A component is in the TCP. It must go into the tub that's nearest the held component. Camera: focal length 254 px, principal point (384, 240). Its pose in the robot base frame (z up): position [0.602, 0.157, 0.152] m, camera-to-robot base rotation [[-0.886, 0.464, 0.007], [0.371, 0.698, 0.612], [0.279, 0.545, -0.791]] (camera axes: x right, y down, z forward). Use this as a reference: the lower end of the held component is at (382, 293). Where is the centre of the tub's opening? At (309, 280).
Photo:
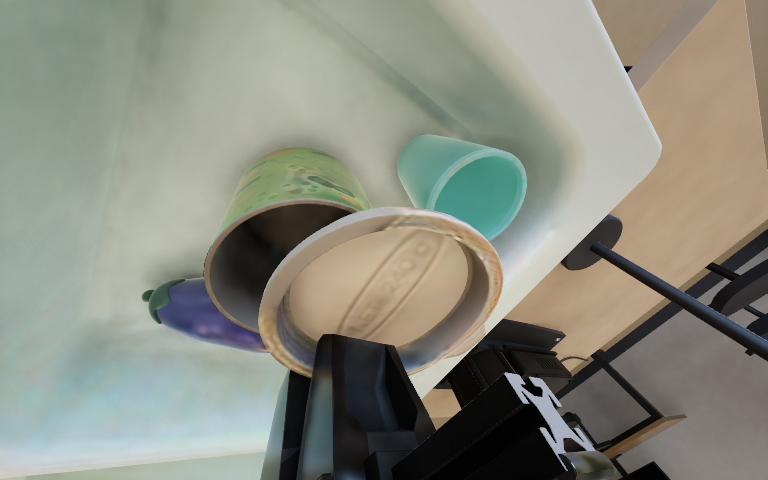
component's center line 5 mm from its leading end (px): (386, 306)
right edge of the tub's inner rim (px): (390, 260)
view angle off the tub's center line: 41.8°
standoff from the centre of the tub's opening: 18.8 mm
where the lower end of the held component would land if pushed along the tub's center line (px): (368, 255)
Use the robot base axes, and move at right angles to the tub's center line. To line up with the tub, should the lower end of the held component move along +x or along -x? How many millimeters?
21.9 mm +x
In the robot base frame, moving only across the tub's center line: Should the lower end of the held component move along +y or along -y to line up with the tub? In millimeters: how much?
2.4 mm -y
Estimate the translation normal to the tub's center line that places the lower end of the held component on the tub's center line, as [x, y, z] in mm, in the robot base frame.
[21.9, -2.4, 0.0]
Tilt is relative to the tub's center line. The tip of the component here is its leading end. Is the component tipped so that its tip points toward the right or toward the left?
Its tip points toward the right.
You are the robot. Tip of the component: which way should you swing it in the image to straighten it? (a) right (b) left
b
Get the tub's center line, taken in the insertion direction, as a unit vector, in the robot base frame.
[0.00, 0.00, -1.00]
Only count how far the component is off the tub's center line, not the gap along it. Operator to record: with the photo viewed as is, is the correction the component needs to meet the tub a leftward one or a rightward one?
Leftward
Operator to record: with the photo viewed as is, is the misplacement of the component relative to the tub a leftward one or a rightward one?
Rightward
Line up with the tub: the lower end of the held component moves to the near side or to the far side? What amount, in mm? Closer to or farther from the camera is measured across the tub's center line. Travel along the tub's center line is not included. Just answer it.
4.9 mm to the far side
